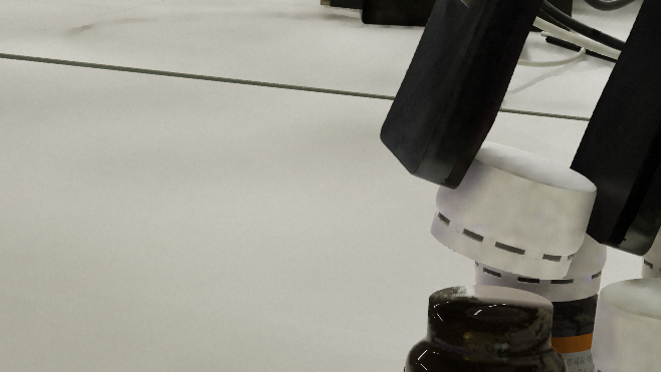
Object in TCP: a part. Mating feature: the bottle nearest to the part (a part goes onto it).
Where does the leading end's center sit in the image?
(498, 251)

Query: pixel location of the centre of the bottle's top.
(491, 302)

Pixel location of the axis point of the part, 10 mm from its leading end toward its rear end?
(519, 187)

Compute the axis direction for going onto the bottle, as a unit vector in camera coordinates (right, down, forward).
[-0.07, 0.98, 0.18]

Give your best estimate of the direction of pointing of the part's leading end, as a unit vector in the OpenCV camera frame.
[-0.31, 0.94, 0.15]

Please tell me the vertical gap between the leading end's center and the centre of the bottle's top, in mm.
8.3 mm

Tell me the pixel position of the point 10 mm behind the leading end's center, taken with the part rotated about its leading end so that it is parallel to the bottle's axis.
(502, 184)

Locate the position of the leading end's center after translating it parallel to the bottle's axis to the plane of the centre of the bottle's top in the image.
(494, 307)

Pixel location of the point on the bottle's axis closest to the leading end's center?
(494, 247)

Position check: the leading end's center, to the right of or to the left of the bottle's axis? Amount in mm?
right, 0.5 mm

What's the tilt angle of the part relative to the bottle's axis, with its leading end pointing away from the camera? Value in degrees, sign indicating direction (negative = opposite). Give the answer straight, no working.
-1.4

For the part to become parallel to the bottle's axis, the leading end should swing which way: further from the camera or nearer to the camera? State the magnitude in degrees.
further, 1.4°

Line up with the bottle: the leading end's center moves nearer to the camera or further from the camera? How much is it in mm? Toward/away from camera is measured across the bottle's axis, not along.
further, 2.3 mm

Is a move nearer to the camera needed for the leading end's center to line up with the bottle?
no
